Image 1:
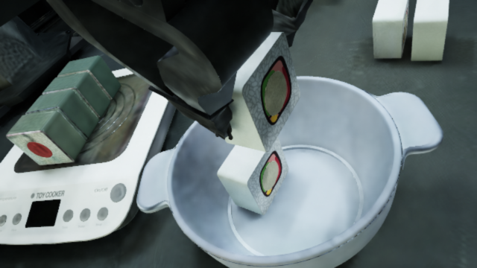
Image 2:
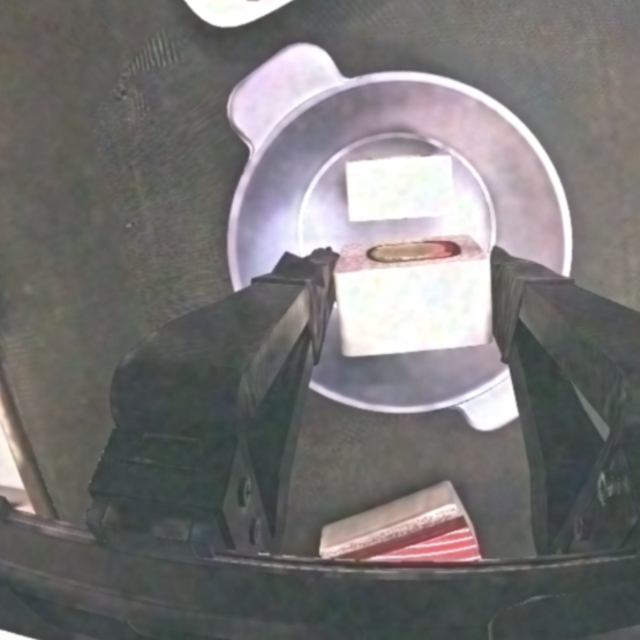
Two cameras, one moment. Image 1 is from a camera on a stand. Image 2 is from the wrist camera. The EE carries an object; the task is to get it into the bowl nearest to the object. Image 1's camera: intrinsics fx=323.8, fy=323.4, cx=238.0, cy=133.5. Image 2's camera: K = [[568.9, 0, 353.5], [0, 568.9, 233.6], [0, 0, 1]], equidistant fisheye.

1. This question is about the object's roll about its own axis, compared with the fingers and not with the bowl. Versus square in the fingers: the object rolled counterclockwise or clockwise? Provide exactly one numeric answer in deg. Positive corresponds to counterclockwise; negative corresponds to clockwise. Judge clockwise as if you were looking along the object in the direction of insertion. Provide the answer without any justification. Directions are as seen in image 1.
+6

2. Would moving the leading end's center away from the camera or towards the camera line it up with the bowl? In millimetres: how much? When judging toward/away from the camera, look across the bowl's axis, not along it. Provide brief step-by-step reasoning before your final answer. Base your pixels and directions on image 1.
Leading end at (265, 119), bowl at (272, 148)
Gap along the axis ≈ 21.4 mm
Pushed straight in, it lands at (275, 148)
Its miss has a component of 1.9 px towards the camera
Scale that way ≈ 1.43 px/mm
Offset = 1.9 / 1.43 = 1.3 mm
Answer: 1.3 mm away
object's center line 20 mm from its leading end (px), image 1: (253, 87)
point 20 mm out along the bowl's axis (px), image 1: (262, 121)
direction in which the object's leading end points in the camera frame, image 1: [0.31, 0.66, 0.68]
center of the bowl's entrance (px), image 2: (403, 252)
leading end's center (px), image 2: (408, 273)
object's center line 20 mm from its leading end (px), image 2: (413, 291)
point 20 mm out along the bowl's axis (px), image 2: (407, 265)
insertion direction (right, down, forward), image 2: [0.03, -0.16, 0.99]
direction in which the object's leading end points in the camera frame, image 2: [0.03, -0.16, 0.99]
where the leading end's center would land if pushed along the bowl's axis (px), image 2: (404, 259)

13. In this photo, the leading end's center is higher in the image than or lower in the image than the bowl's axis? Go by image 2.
lower

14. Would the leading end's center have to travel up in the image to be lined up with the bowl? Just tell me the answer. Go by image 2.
yes
